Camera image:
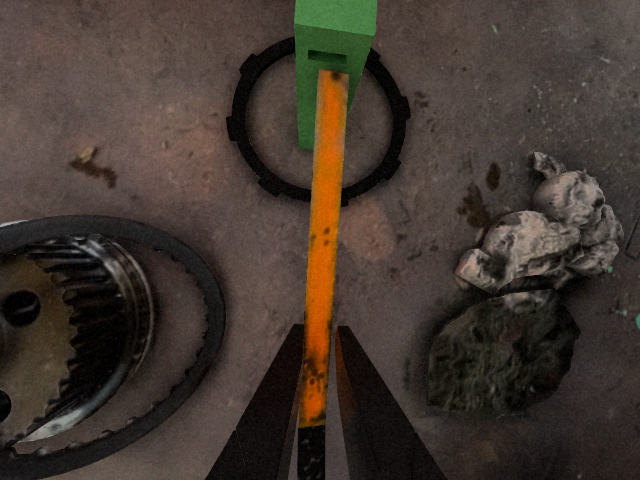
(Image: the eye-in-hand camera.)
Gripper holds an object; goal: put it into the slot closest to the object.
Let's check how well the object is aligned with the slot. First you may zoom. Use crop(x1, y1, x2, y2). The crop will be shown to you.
crop(250, 10, 400, 160)
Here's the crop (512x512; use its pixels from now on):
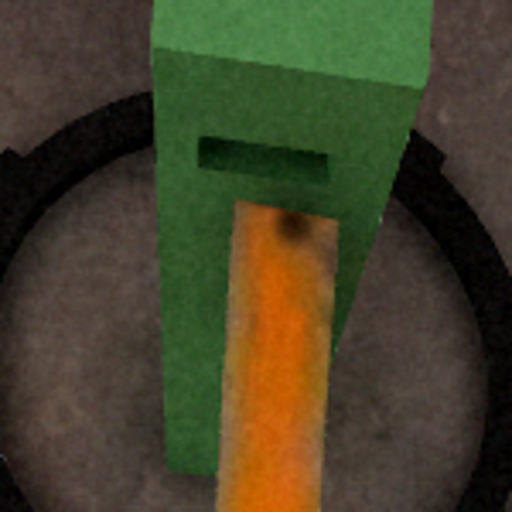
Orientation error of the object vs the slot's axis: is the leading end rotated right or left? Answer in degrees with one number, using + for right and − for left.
-1
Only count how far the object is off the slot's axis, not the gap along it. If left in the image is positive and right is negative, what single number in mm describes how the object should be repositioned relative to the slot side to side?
+2.5 mm
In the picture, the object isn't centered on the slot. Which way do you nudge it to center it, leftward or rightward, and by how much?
Leftward, 2.5 mm
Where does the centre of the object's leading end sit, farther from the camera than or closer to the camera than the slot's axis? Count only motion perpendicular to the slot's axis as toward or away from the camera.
farther
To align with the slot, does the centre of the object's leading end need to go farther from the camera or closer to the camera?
closer
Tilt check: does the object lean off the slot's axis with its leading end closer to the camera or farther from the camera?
closer
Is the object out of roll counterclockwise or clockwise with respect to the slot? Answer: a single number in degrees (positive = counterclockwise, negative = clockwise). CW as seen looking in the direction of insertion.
-7
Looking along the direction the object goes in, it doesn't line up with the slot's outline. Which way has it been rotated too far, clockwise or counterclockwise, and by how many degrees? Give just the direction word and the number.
clockwise 7
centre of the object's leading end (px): [287, 211]
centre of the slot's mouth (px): [265, 161]
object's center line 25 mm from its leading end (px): [273, 453]
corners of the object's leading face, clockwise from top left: [235, 196], [339, 219], [336, 225], [233, 203]
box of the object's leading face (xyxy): [233, 196, 339, 225]
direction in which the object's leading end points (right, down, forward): [0.05, -1.00, -0.06]
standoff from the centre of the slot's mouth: 2.9 mm
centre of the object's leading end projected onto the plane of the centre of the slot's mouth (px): [288, 185]
